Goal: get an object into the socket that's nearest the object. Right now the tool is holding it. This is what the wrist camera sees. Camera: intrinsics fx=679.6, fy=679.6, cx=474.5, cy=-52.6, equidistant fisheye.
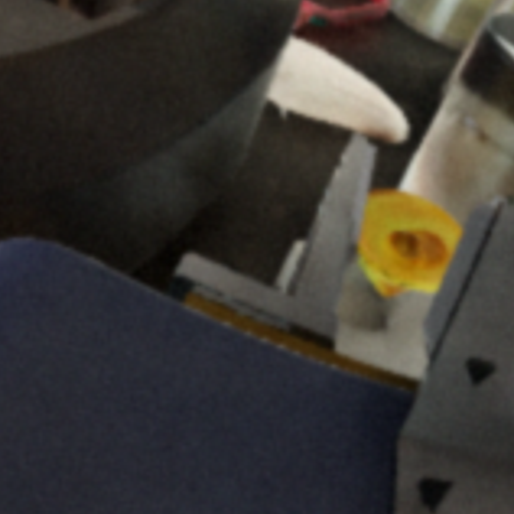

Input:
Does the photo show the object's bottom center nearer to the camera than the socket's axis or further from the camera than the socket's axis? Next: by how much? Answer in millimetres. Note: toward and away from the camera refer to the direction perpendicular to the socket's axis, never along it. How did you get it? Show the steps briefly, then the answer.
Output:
Bottom at (388, 273), socket at (360, 296)
Gap along the axis ≈ 19.2 mm
Pushed straight in, it lands at (364, 310)
Its miss has a component of 9.1 px nearer to the camera
Scale that way ≈ 2.34 px/mm
Offset = 9.1 / 2.34 = 3.9 mm
Final answer: 3.9 mm nearer

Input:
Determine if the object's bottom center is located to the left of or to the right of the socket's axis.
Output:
right
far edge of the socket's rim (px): (376, 272)
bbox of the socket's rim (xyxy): [320, 264, 400, 331]
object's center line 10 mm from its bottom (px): (402, 252)
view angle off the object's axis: 46°
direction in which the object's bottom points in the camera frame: [-0.44, 0.85, 0.28]
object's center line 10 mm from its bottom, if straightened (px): (402, 253)
